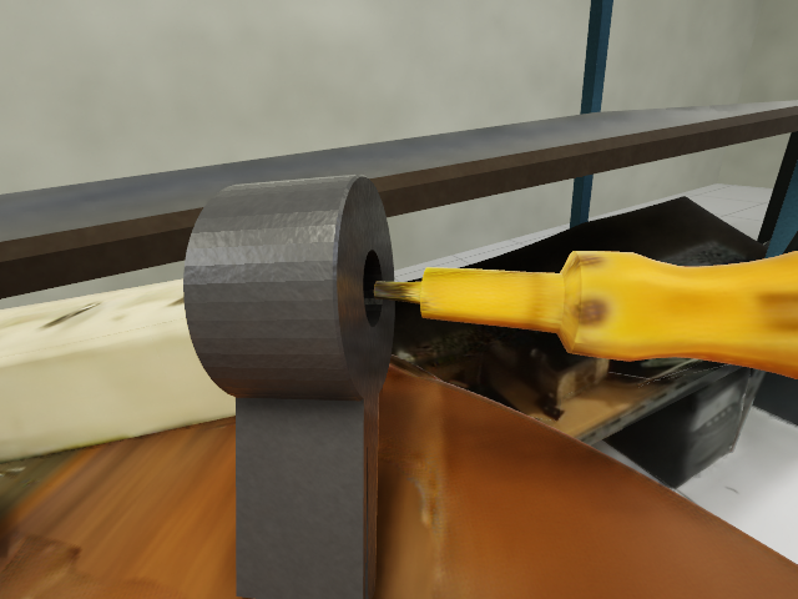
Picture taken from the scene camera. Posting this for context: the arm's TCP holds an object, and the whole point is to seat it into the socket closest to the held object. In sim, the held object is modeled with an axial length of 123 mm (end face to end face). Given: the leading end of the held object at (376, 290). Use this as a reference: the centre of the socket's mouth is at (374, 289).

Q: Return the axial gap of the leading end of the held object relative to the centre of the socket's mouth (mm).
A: 0.6
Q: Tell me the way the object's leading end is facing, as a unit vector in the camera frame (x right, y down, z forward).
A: [-0.97, -0.06, 0.24]
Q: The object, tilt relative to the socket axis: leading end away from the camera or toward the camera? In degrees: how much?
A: 3° away
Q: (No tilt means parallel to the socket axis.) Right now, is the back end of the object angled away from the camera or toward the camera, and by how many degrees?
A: Toward the camera, 3 degrees
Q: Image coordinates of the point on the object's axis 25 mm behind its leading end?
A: (491, 296)
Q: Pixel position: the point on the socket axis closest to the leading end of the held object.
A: (376, 289)
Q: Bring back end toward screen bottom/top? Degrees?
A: Toward screen top, 5°
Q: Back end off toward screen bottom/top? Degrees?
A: Toward screen bottom, 5°
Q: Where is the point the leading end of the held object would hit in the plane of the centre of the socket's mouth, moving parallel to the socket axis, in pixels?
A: (373, 290)
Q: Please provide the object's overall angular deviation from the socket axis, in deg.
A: 6
